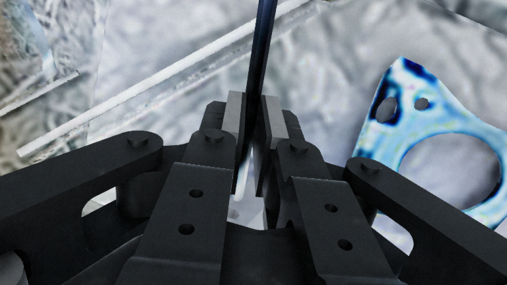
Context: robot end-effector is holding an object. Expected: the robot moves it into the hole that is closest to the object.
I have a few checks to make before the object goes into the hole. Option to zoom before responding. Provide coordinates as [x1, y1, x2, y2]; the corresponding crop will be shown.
[200, 150, 300, 250]
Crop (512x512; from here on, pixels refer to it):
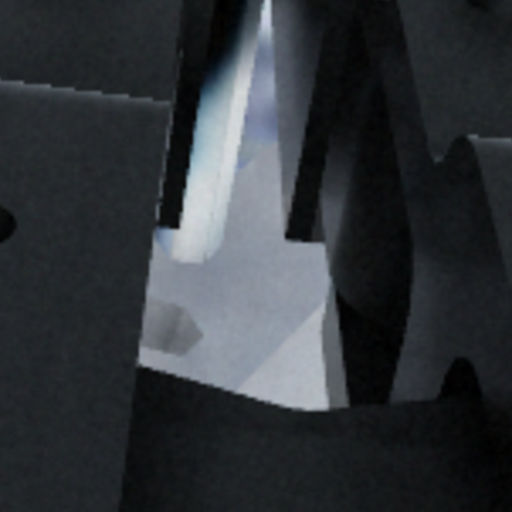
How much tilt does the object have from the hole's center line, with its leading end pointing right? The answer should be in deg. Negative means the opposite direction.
9
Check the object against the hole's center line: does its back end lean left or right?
Left
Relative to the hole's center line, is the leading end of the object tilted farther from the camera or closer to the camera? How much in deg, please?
Farther, 5°
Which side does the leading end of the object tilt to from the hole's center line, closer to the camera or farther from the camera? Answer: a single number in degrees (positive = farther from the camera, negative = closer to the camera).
5
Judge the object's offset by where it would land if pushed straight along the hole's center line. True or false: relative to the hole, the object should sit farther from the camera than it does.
False
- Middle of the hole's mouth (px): [163, 326]
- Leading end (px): [187, 241]
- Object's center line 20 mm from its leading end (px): [216, 66]
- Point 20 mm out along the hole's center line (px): [229, 153]
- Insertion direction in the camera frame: [-0.31, 0.82, 0.48]
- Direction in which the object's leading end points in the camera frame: [-0.15, 0.83, 0.55]
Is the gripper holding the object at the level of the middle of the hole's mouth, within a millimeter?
No
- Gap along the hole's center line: 5.6 mm
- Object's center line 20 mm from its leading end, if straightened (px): [254, 65]
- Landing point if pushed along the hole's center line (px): [170, 287]
